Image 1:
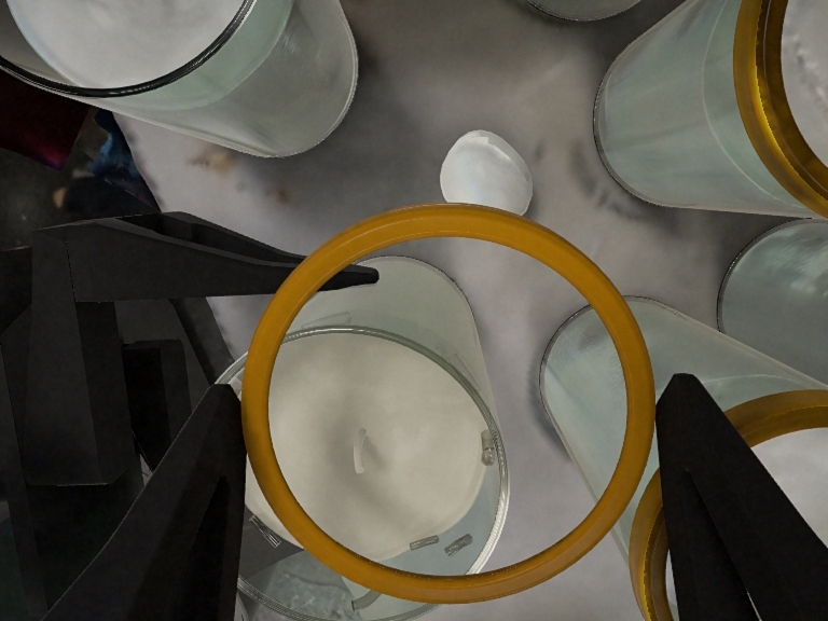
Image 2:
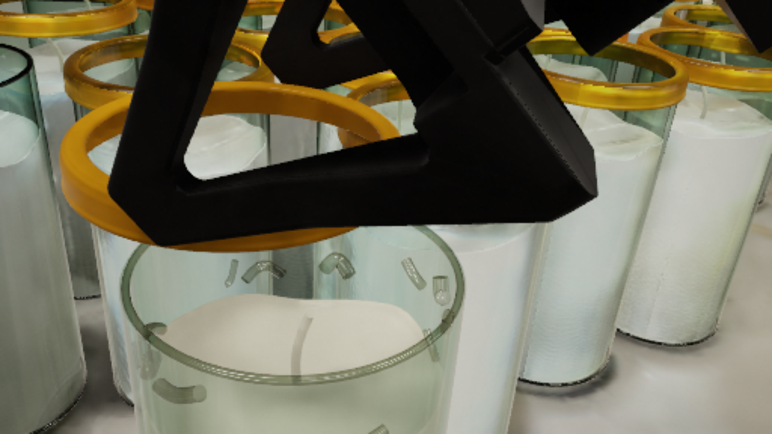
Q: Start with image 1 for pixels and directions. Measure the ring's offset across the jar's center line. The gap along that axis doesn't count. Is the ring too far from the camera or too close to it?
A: Too close to the camera, by 25.1 mm.
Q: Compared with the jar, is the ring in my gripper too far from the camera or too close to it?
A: It's too close to the camera.
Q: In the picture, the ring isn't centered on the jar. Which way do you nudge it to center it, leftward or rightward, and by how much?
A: Leftward, 16.7 mm
